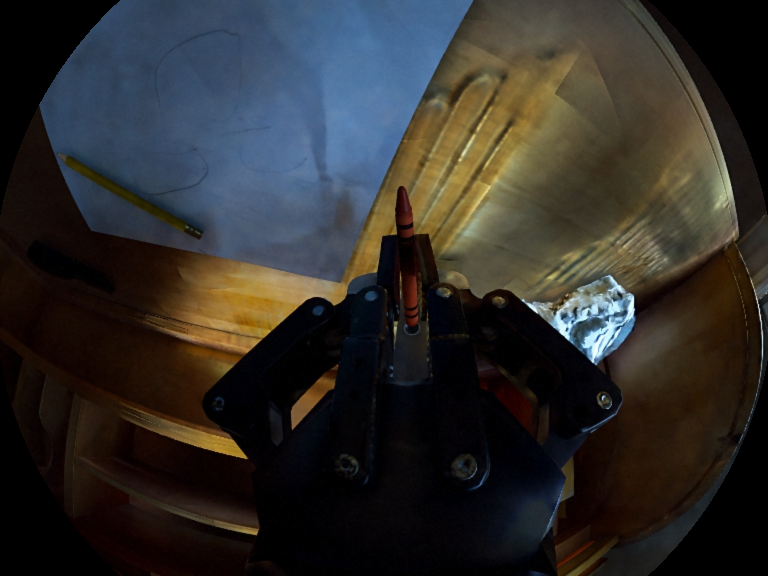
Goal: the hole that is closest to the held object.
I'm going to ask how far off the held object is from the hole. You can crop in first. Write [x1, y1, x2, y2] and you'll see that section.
[360, 290, 460, 390]
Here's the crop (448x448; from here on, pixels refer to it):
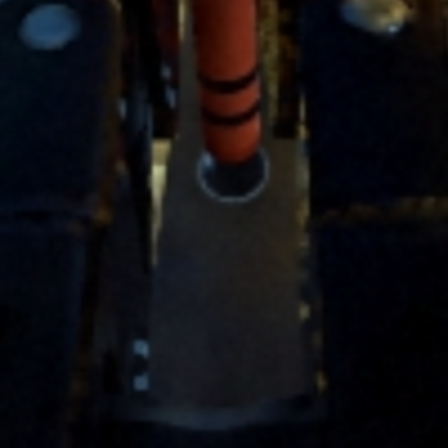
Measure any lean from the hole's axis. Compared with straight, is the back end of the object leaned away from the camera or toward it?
Away from the camera
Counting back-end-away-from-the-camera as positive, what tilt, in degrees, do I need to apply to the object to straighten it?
-15 degrees
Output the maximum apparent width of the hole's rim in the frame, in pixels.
64
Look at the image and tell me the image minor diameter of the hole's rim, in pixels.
58
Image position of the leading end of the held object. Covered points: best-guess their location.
[231, 143]
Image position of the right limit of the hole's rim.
[265, 165]
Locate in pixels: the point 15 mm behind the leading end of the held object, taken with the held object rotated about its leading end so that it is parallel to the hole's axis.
[225, 93]
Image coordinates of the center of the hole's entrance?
[233, 169]
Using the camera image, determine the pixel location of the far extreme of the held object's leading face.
[228, 123]
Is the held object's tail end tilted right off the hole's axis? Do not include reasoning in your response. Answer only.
yes
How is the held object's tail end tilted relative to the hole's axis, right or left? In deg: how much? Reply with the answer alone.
2° right
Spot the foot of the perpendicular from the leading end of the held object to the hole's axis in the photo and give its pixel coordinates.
[229, 142]
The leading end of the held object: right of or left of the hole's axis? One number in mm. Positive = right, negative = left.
0.2
